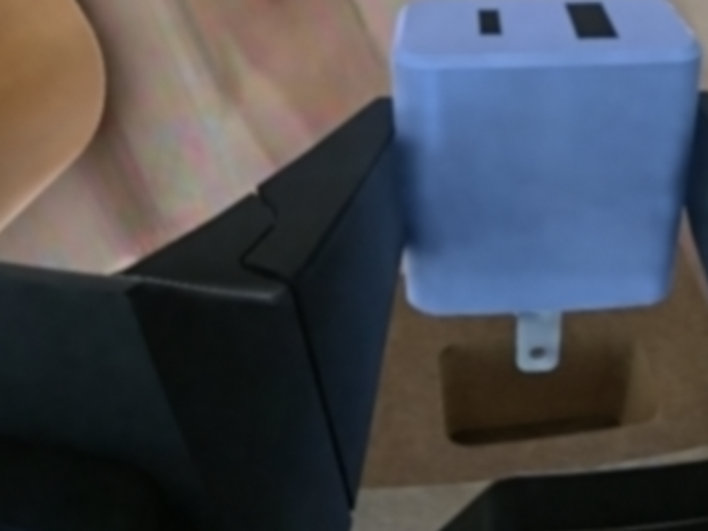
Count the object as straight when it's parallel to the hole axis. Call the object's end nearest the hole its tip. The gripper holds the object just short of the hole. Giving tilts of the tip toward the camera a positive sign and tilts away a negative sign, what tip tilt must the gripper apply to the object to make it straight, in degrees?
-7°

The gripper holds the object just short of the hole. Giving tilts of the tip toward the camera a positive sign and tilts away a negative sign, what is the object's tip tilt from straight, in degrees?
+7°

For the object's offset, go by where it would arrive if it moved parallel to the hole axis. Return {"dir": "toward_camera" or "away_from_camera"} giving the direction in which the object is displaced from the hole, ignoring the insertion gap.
{"dir": "toward_camera"}

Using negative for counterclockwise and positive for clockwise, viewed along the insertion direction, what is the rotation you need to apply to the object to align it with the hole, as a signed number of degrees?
-4°

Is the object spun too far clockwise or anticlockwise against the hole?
clockwise

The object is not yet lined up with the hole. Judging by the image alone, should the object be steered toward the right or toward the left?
Toward the right

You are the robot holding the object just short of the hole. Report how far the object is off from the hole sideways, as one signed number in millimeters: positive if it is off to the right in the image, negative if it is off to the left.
-2.6 mm

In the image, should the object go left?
No
